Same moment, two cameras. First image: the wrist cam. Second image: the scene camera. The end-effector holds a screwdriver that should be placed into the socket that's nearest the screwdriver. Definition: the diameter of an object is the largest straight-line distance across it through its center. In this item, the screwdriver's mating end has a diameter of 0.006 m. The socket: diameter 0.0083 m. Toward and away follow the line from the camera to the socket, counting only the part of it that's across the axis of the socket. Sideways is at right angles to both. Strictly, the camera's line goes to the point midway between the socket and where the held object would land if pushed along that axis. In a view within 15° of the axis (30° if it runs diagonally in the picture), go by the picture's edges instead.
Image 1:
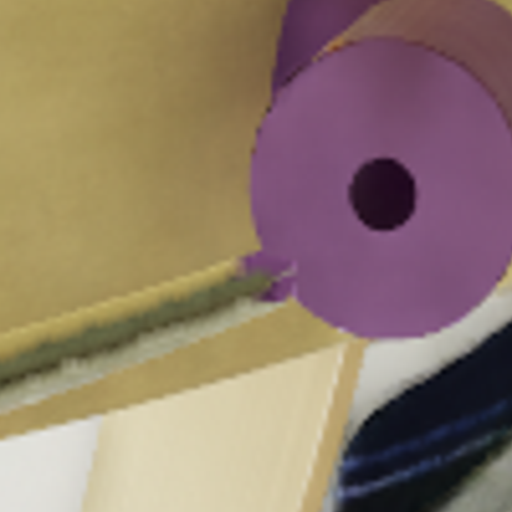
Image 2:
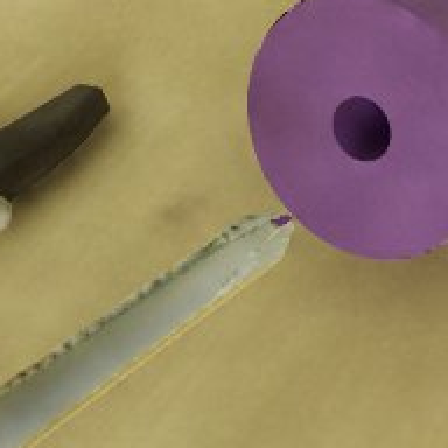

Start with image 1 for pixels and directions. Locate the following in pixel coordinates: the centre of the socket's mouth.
(383, 194)
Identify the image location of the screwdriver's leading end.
(288, 271)
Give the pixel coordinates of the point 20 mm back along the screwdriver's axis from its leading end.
(184, 311)
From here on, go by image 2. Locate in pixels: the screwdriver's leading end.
(286, 220)
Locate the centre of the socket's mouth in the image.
(361, 129)
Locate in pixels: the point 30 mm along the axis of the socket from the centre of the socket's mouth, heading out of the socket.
(202, 206)
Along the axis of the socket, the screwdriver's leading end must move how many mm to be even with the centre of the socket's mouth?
19.5 mm
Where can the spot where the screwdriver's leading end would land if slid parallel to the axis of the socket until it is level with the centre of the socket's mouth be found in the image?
(380, 169)
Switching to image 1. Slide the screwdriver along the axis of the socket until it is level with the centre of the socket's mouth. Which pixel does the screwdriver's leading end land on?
(342, 211)
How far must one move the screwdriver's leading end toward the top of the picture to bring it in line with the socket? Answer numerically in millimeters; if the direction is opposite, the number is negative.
+3.4
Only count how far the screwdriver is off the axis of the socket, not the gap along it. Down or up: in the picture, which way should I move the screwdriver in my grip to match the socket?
up
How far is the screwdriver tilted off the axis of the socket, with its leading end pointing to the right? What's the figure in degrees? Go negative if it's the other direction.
+13
